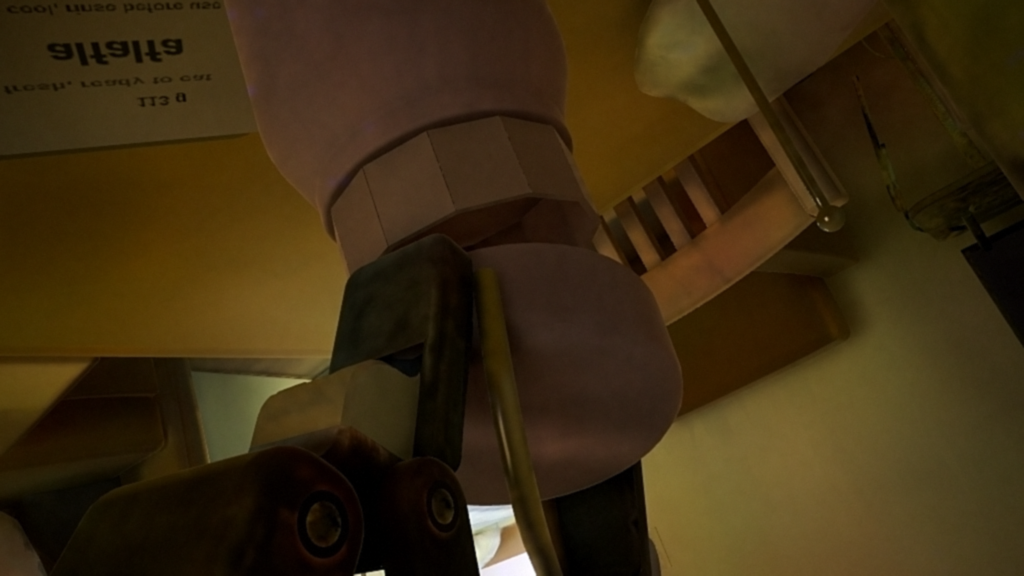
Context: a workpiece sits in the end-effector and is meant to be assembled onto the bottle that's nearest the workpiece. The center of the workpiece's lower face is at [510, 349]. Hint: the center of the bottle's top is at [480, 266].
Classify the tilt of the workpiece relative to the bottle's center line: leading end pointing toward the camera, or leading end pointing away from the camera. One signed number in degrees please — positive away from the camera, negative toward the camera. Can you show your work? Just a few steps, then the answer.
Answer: If it were straight, the workpiece would be seen about 74° from end-on
It's seen about 54° from end-on
Its back end leans 74 - 54 = 20° toward the camera, so its leading end points away from the camera
So: 20
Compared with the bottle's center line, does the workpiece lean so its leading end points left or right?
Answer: Right
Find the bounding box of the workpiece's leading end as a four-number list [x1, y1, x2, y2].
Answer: [356, 240, 659, 430]
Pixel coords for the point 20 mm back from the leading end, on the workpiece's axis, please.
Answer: [525, 439]
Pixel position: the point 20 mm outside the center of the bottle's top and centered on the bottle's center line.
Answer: [513, 355]
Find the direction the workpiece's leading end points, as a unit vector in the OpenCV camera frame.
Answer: [-0.14, -0.74, 0.66]
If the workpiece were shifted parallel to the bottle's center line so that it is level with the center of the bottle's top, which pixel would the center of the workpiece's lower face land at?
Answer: [479, 267]
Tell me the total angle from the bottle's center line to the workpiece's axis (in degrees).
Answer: 23°
